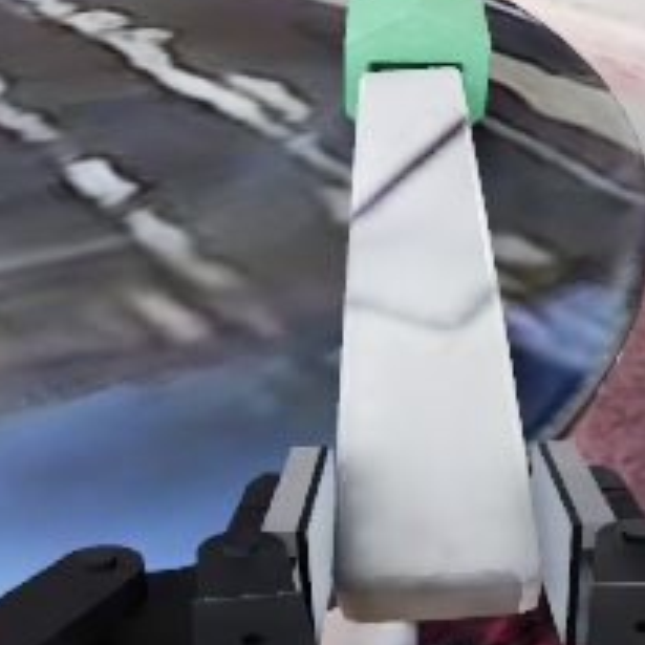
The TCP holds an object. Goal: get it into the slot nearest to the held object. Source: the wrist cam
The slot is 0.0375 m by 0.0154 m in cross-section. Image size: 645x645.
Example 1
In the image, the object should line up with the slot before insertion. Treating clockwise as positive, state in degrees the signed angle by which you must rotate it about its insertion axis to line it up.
+5.6°
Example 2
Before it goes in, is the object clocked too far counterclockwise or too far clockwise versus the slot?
counterclockwise
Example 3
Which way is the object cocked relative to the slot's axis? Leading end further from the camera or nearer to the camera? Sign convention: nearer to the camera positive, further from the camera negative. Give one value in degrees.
-6.1
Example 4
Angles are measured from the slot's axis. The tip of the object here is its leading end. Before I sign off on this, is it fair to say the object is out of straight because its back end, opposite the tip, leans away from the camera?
No
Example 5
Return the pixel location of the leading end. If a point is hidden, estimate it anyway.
(410, 84)
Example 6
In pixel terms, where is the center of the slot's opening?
(417, 79)
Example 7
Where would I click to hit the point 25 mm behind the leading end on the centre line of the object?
(412, 114)
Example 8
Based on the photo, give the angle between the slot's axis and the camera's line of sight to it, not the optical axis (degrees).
29.9
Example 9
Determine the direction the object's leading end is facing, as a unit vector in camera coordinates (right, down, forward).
[-0.04, -0.58, 0.82]
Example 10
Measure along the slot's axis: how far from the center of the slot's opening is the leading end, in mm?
3.6 mm
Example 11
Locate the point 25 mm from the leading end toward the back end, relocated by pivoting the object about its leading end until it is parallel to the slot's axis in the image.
(412, 121)
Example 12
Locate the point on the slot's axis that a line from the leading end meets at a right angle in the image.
(417, 84)
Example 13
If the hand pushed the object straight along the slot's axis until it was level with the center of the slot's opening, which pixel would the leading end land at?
(410, 80)
